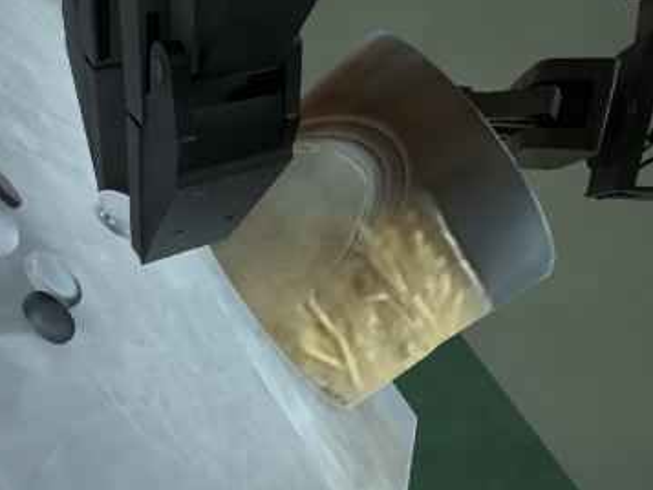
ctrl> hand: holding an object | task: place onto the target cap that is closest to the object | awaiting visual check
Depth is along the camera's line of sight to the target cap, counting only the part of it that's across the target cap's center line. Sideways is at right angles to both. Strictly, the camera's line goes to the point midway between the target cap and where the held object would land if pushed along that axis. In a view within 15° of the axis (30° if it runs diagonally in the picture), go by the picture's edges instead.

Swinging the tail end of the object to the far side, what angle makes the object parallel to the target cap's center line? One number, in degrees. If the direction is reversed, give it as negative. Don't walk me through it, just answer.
10
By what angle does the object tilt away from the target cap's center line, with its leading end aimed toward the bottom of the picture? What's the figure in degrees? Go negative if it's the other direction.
15
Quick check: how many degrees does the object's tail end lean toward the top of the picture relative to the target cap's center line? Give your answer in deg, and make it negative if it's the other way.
15
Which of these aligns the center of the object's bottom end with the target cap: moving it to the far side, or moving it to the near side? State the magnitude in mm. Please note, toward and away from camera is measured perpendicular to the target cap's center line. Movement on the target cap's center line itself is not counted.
near side, 0.7 mm
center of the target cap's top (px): (58, 276)
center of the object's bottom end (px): (124, 219)
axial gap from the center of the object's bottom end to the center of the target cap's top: 25.9 mm
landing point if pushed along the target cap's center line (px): (60, 276)
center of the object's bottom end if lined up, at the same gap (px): (122, 218)
